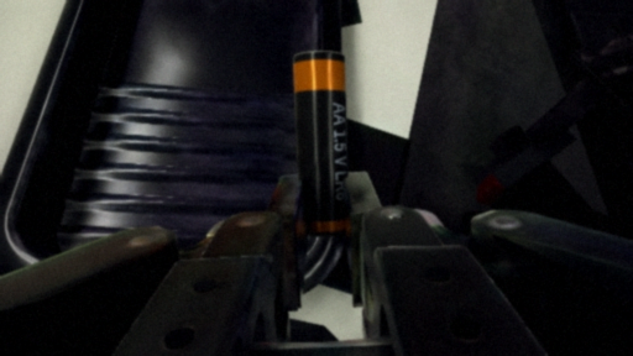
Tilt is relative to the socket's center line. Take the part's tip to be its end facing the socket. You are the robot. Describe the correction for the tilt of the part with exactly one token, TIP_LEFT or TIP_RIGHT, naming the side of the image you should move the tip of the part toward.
TIP_LEFT
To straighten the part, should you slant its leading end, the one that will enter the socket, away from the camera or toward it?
away
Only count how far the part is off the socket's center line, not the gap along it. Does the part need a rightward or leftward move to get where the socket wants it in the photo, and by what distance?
Rightward, 2.4 mm
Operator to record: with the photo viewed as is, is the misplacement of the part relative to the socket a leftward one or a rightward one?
Leftward
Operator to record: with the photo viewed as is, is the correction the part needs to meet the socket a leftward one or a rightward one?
Rightward
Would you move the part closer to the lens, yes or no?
Yes
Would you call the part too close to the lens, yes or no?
No
